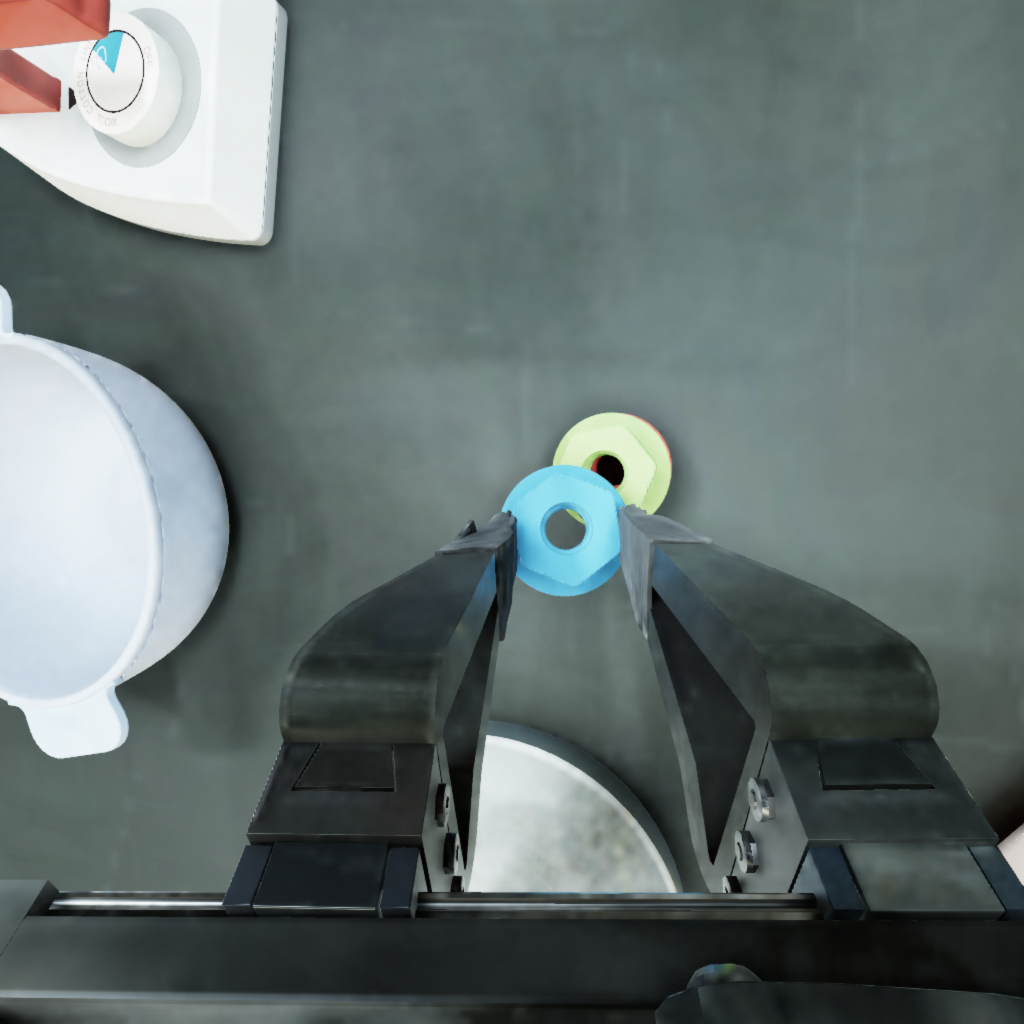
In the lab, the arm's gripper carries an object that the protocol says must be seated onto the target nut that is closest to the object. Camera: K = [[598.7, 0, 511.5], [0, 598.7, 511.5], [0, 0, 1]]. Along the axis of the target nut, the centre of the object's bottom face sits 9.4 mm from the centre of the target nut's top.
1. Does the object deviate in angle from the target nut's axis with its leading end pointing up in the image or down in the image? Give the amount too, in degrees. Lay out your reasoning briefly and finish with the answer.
Leading end at (564, 530)
10 mm back along its center line: (566, 528)
If it were straight, that would be at (555, 535)
The difference has a component of 6.8 px up in the image
At about 4.03 px/mm, that's 6.8 / 4.03 = 1.7 mm
Its rear end leans asin(1.7 / 10) = 10° that way, so its leading end points down in the image
Answer: Down, 10°
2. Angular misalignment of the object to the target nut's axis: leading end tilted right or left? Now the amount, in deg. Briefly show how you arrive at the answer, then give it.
Leading end at (564, 530)
10 mm back along its center line: (566, 528)
If it were straight, that would be at (555, 535)
The difference has a component of 10.1 px right
At about 3.98 px/mm, that's 10.1 / 3.98 = 2.5 mm
Its rear end leans asin(2.5 / 10) = 14° that way, so its leading end points left
Answer: Left, 14°
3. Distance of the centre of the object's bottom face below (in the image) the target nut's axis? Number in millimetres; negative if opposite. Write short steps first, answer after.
Leading end at (564, 530), target nut at (603, 474)
Gap along the axis ≈ 9.4 mm
Pushed straight on, it lands at (571, 525)
Its miss has a component of 52.3 px down in the image
Scale that way ≈ 3.64 px/mm
Offset = 52.3 / 3.64 = 14.4 mm
Answer: +14.4
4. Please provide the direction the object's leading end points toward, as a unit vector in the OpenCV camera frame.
[0.04, 0.06, 1.00]
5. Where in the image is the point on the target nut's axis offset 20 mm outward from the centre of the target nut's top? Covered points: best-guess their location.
(591, 477)
